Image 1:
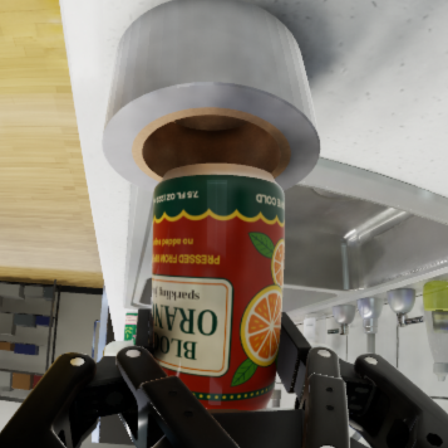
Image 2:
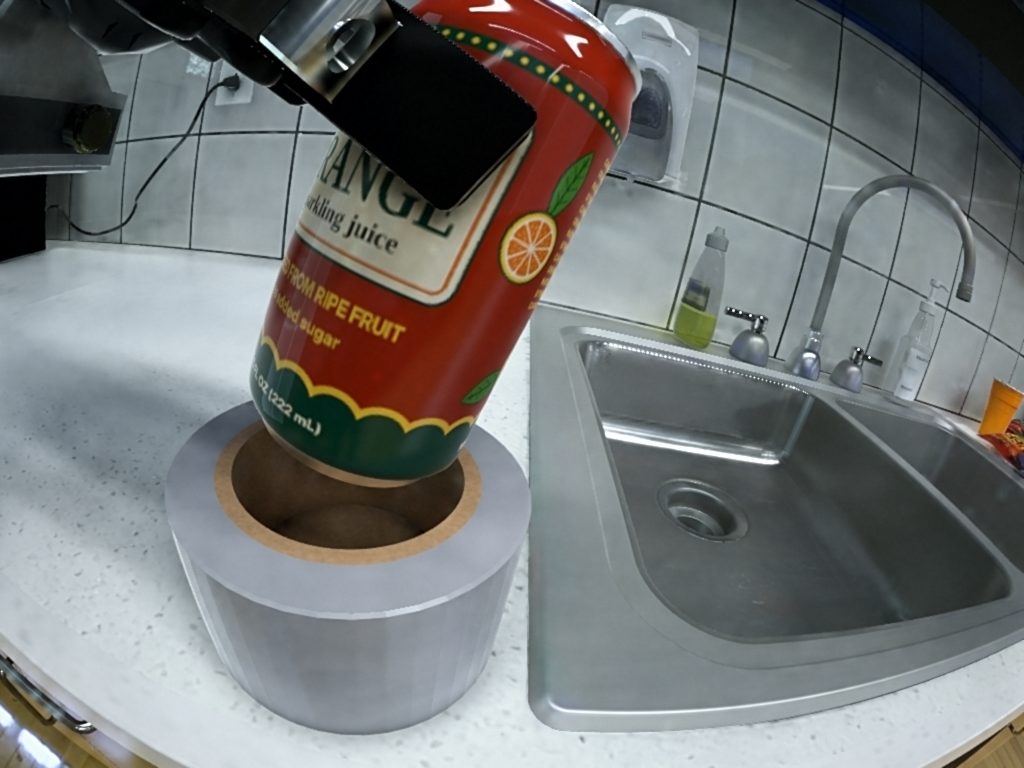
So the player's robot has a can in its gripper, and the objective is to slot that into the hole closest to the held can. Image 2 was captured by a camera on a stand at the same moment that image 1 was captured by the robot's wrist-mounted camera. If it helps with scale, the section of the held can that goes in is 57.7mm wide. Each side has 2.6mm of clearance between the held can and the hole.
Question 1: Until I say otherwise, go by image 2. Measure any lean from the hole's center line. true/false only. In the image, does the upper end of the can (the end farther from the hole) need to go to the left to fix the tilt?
true
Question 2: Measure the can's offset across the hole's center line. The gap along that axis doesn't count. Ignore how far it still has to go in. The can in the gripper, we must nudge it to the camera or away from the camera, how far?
To the camera, 3 mm.
